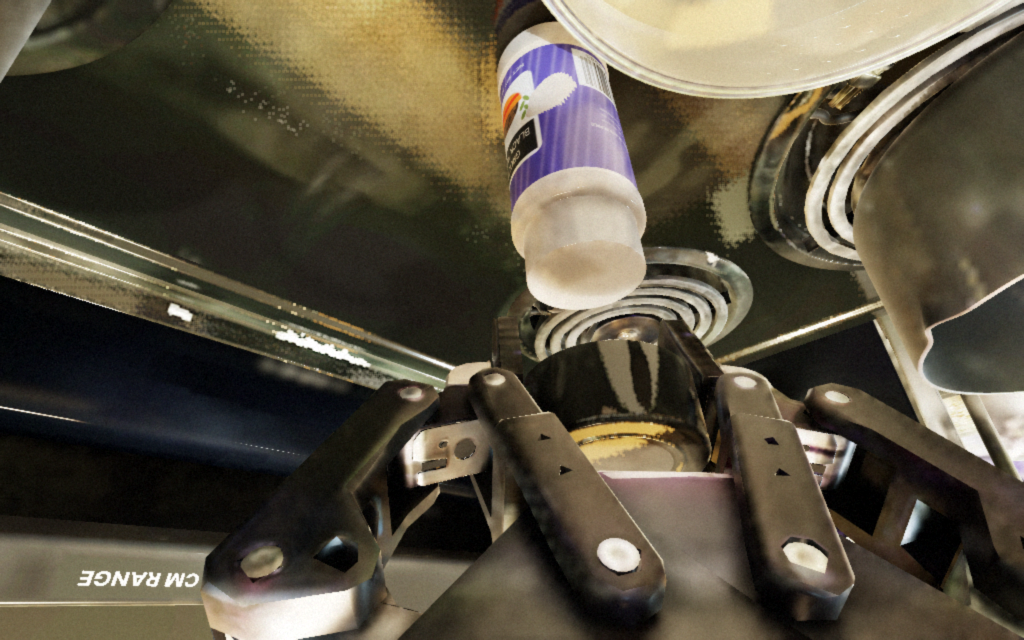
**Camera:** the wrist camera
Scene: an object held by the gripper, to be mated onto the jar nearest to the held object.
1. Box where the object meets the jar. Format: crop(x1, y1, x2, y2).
crop(290, 0, 810, 520)
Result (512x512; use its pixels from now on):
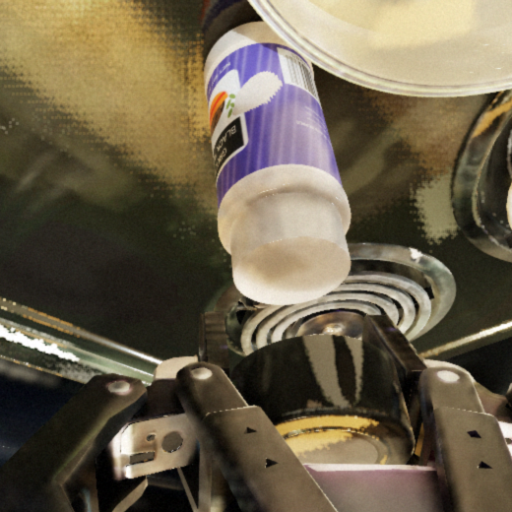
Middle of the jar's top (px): [291, 274]
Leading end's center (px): [310, 386]
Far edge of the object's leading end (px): [316, 426]
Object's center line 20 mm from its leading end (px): [320, 457]
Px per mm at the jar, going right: 3.1
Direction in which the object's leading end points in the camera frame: [-0.01, -0.76, 0.65]

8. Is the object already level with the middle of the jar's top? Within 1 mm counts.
No
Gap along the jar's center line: 44.1 mm
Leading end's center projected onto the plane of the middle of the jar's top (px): [287, 252]
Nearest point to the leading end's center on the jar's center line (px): [313, 402]
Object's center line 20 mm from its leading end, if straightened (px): [323, 462]

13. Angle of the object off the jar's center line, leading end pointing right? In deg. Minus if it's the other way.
1

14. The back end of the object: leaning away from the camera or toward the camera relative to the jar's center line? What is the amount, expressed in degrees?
Toward, 11 deg

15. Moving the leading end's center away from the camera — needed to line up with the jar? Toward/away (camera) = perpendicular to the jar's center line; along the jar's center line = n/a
Yes

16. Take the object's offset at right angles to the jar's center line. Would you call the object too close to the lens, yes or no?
Yes
